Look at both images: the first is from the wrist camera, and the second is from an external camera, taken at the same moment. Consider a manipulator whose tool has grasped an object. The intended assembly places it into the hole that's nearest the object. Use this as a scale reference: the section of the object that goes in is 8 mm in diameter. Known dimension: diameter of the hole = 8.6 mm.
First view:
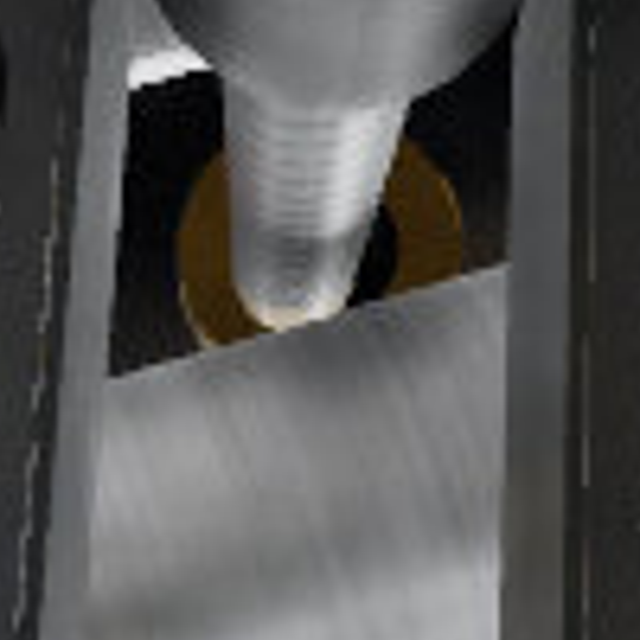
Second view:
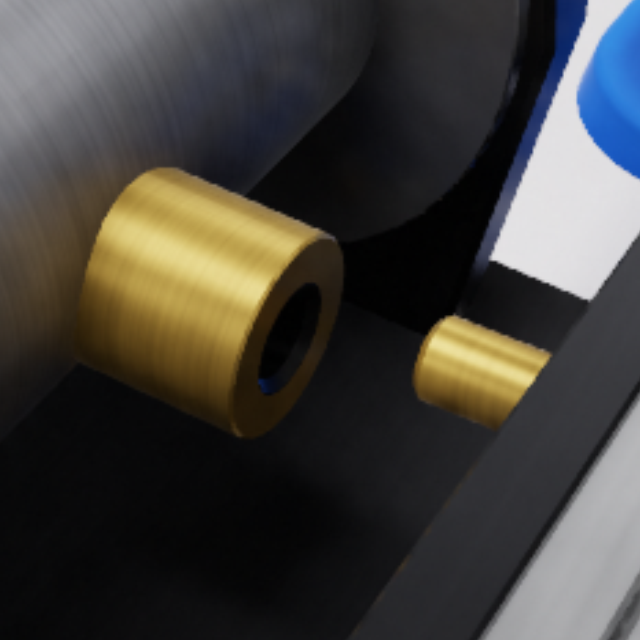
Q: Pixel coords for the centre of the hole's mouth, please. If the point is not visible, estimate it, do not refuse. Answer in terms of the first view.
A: [320, 248]

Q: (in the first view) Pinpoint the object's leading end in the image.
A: [293, 272]

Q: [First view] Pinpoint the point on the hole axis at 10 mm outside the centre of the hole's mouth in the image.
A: [323, 228]

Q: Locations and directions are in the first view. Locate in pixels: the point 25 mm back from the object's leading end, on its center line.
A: [297, 238]

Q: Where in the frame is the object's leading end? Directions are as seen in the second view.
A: [429, 354]

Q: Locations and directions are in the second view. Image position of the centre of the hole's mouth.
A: [289, 338]

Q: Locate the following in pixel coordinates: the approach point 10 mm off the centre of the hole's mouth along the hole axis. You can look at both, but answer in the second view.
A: [386, 383]

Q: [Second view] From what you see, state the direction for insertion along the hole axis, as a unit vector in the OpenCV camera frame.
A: [-0.87, -0.43, 0.24]

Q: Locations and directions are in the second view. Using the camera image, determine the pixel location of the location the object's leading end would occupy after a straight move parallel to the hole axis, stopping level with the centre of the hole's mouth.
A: [307, 299]

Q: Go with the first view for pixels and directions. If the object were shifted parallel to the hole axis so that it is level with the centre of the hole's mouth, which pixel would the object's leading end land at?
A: [290, 296]

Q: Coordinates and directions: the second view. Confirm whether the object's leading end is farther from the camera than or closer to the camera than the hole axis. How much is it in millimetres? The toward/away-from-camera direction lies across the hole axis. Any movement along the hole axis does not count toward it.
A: 0 mm

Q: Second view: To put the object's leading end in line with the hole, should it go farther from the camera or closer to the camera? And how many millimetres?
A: 0 mm

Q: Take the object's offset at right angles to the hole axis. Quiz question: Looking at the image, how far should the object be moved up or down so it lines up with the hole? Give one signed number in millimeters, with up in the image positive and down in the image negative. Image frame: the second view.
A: -4 mm

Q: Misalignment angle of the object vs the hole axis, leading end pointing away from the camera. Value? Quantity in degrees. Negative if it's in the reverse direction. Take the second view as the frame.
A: 1.2

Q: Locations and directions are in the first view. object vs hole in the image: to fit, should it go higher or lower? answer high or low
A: high

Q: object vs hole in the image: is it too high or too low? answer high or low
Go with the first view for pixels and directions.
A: low
